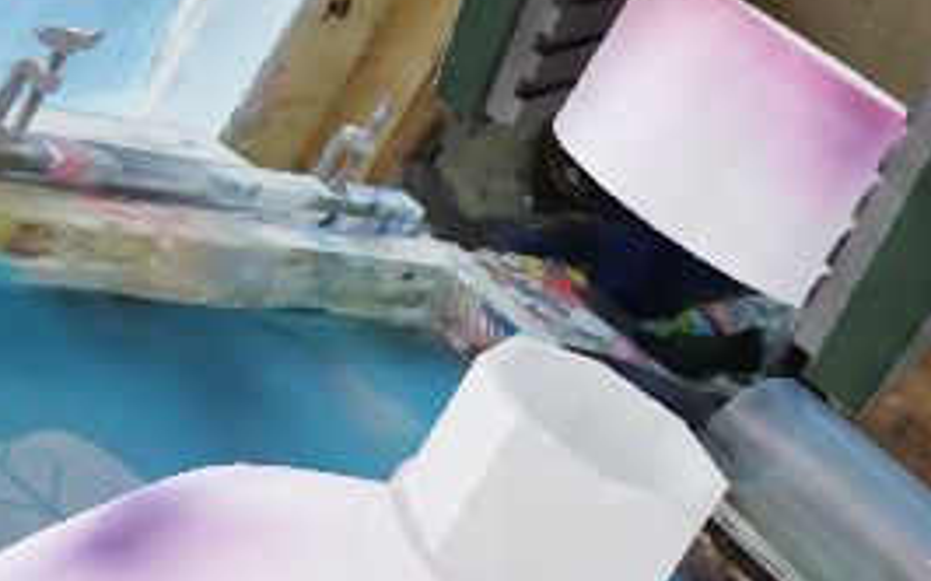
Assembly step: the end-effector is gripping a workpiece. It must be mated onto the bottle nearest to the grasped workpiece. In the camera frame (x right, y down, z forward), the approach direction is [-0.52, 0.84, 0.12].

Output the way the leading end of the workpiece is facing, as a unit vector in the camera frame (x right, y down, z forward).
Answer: [-0.53, 0.84, 0.12]
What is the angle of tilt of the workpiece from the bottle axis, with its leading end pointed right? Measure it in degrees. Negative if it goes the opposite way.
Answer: -1
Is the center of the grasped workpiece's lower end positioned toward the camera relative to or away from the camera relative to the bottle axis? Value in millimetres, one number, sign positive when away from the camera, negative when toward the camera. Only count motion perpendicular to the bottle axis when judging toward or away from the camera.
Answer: 5.5
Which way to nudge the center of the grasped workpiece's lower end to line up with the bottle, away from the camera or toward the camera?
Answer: toward
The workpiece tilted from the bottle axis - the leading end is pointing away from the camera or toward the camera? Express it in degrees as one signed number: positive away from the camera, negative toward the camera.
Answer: 0
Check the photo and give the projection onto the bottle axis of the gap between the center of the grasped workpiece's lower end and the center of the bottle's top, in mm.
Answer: 16.7
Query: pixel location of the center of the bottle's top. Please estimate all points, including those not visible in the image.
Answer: (607, 420)
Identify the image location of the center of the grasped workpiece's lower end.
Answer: (695, 211)
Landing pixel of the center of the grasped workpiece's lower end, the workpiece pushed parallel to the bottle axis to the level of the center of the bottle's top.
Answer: (589, 380)
